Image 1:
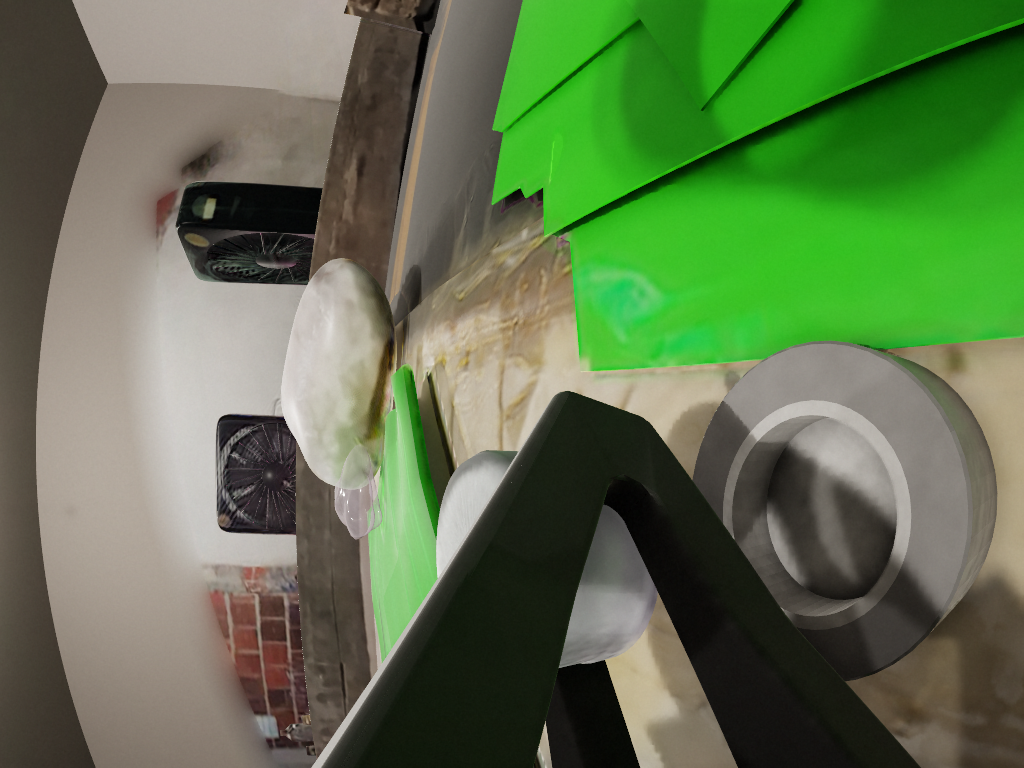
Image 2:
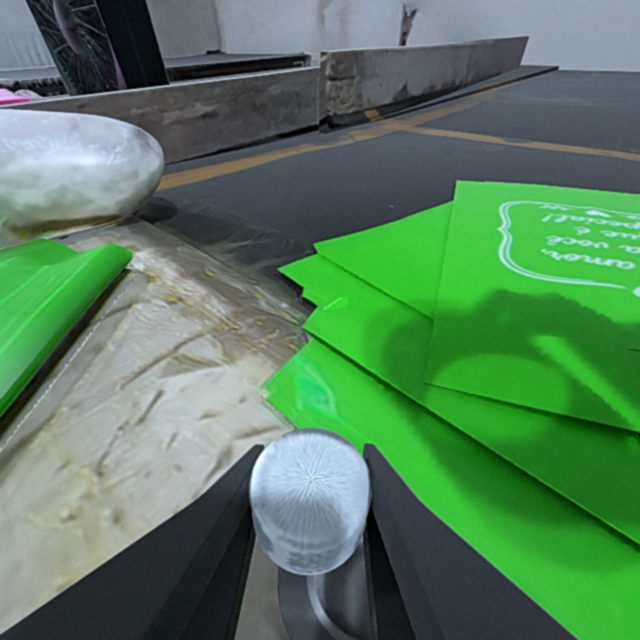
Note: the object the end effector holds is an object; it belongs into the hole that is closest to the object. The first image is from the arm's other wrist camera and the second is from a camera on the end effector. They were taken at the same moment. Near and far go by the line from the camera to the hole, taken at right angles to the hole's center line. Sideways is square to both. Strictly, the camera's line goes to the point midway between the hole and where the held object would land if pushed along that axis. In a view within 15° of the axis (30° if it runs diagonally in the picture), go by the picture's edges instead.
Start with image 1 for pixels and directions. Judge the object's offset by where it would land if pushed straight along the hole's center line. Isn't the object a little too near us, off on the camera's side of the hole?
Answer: No
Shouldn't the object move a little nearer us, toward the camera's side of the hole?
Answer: Yes
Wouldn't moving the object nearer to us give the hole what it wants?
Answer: Yes
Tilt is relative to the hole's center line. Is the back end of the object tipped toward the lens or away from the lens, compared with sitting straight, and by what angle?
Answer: Toward the lens, 4°
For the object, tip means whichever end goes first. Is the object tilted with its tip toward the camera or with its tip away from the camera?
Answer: It's tilted 4° with its tip away from the camera.
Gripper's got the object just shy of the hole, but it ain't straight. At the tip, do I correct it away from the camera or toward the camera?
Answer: Toward
